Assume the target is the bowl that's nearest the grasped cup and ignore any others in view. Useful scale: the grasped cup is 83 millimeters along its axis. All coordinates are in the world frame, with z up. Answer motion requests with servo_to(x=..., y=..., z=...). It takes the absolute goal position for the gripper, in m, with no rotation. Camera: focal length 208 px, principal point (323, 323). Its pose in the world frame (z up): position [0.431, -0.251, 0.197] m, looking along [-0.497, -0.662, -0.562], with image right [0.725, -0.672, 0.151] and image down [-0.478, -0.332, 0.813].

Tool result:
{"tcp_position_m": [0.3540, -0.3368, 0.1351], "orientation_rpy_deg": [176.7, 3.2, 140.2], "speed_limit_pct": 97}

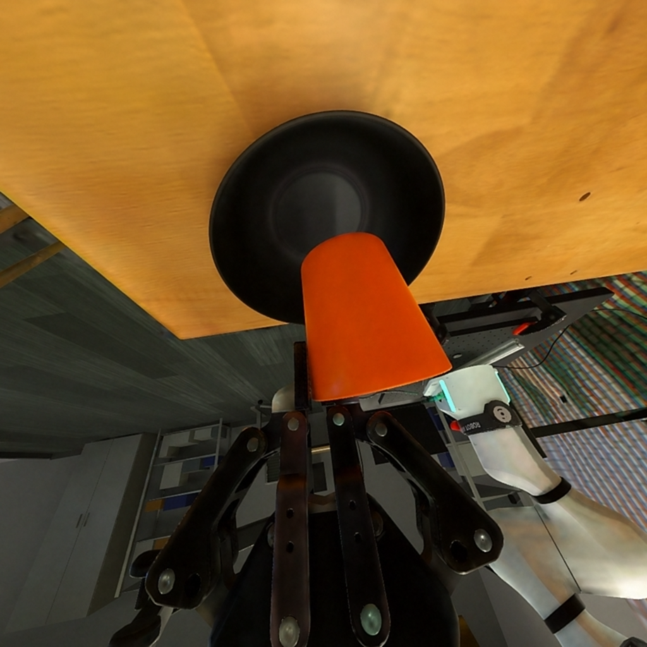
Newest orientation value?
[176.7, 3.2, 140.2]
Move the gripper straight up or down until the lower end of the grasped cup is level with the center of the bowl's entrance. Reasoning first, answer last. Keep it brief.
Now at [0.3540, -0.3368, 0.1351]
Move by [0.0000, 0.0000, -0.0163]
x: 0.3540 + 0.0000 = 0.3540
y: -0.3368 + 0.0000 = -0.3368
z: 0.1351 - 0.0163 = 0.1188
=> servo_to(x=0.3540, y=-0.3368, z=0.1188)
